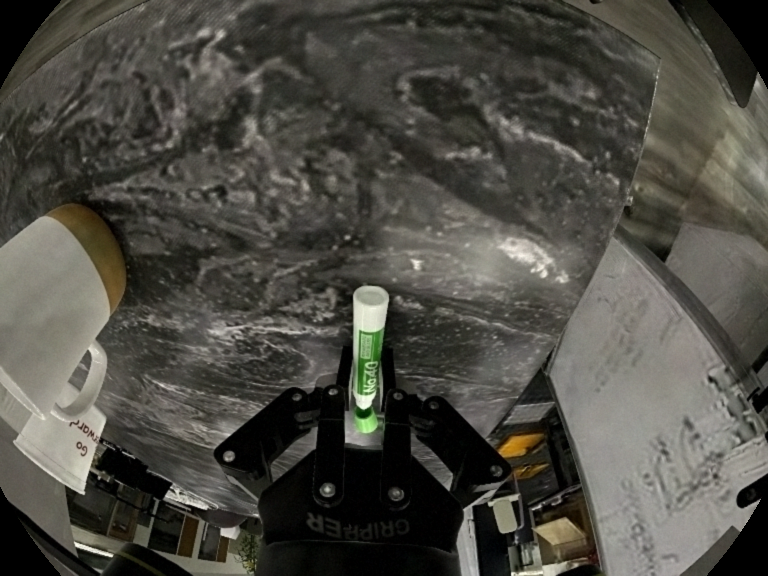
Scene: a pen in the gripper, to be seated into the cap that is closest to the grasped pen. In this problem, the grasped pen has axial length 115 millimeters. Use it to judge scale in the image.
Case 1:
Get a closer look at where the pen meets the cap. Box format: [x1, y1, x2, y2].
[290, 360, 390, 460]
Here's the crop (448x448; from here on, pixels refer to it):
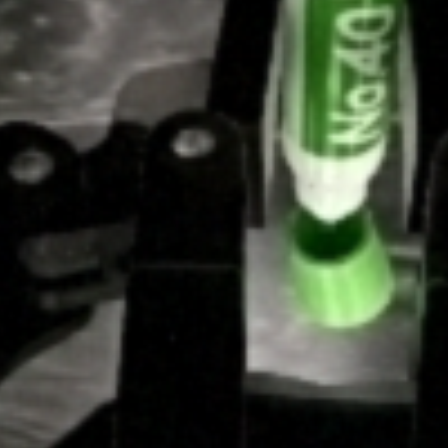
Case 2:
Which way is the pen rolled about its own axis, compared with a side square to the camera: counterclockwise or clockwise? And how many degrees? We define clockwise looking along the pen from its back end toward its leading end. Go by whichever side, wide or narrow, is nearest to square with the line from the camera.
Unclear from this view: somewhere between 13.0 degrees clockwise and 17.0 degrees counterclockwise. A closer look or another angle would help.
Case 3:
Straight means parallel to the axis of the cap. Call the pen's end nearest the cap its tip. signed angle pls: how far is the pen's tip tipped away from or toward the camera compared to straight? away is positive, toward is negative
+2.2°
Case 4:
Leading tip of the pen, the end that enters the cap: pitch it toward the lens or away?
Toward the lens
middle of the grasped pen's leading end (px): [328, 224]
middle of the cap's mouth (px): [329, 228]
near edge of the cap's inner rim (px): [336, 258]
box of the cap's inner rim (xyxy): [292, 198, 365, 259]
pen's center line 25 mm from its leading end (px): [333, 150]
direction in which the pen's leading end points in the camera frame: [-0.09, 0.80, 0.60]
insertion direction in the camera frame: [0.07, 0.80, 0.60]
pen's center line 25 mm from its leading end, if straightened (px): [309, 149]
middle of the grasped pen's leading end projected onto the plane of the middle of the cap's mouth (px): [328, 226]
